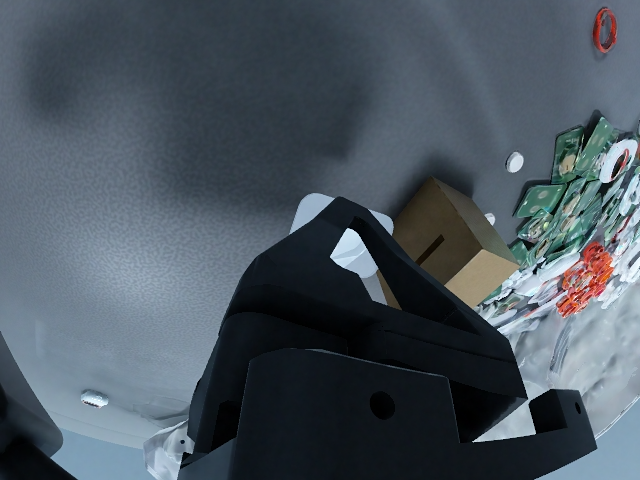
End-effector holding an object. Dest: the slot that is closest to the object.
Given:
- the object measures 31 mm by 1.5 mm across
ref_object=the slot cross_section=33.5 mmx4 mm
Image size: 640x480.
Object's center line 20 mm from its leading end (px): (349, 240)
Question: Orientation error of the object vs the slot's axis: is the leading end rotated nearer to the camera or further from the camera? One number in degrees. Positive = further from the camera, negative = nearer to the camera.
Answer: 0
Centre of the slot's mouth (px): (420, 260)
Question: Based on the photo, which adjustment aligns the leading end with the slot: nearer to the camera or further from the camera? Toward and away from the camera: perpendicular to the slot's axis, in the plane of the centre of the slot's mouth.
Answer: Nearer
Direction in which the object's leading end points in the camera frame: [0.88, 0.21, 0.43]
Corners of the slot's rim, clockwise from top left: (441, 233), (444, 239), (400, 284), (398, 278)
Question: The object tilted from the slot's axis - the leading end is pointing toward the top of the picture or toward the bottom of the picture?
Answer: Up
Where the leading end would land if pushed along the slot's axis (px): (410, 257)
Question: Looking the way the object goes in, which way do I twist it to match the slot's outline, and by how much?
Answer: Clockwise, 26°
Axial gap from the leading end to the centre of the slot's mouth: 16.9 mm
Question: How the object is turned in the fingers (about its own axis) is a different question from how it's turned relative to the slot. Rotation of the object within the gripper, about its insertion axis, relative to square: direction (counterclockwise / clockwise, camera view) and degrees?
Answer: counterclockwise, 27°
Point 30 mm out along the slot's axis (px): (372, 246)
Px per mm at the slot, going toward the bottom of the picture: 2.1
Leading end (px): (384, 249)
